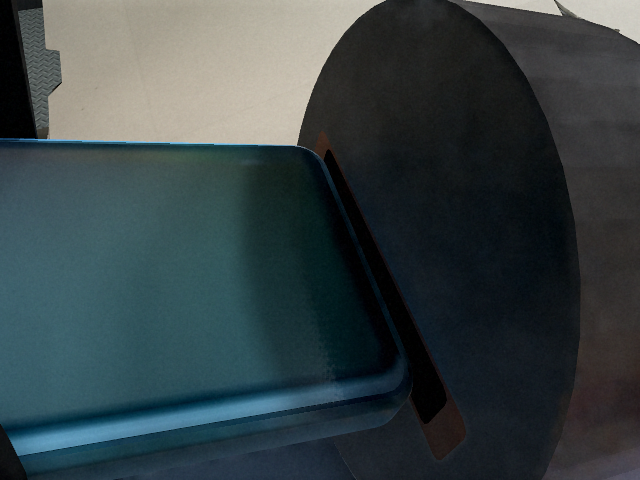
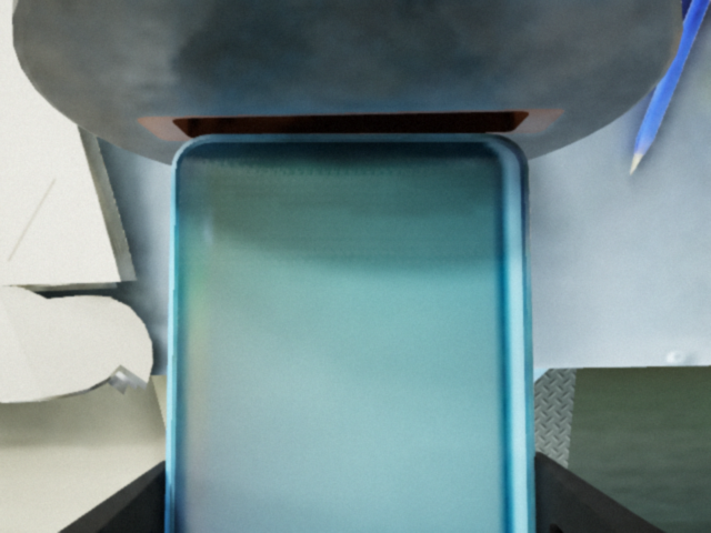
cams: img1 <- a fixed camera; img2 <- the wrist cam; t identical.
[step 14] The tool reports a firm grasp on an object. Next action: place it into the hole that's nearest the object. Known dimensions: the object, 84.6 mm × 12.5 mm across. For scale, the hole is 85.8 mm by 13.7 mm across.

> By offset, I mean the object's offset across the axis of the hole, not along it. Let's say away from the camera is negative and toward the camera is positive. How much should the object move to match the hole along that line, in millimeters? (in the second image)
-2 mm
